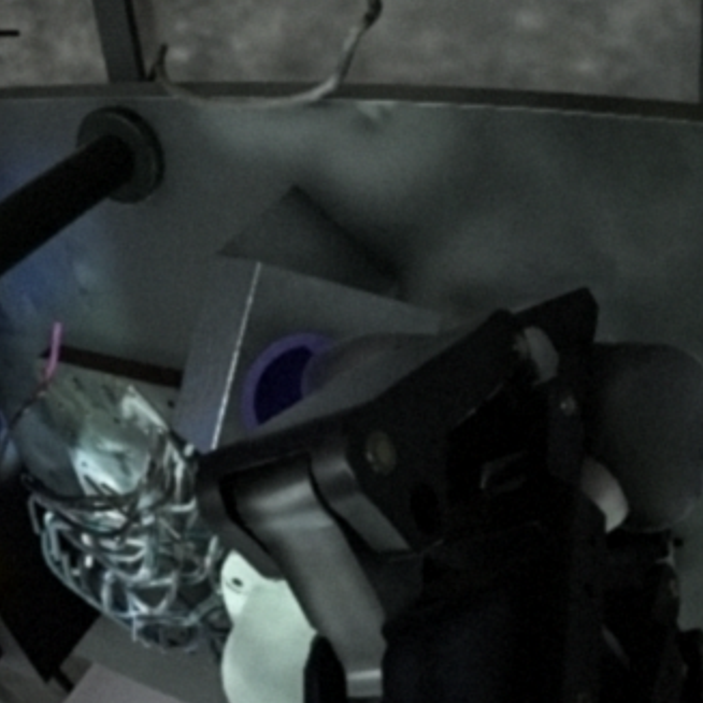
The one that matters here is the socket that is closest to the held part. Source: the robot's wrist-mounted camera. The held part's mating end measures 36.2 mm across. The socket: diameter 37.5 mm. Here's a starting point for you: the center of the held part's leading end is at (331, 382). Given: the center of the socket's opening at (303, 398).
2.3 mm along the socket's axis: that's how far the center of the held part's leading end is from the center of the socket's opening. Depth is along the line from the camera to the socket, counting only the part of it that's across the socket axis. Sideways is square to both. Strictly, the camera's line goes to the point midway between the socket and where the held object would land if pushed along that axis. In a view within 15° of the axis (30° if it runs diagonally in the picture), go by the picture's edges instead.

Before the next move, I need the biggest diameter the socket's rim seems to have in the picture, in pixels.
107
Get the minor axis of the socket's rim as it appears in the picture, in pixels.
94
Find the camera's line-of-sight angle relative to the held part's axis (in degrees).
28
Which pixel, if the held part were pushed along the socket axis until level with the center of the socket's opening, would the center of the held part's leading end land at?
(328, 381)
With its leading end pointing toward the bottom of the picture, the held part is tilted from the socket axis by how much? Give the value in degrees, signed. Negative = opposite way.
5
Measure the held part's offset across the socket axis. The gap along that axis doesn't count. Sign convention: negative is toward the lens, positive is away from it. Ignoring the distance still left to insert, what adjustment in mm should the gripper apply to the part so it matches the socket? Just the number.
-6.5
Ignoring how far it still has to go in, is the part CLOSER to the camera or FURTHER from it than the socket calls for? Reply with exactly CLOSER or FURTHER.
FURTHER
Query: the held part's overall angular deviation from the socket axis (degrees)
5
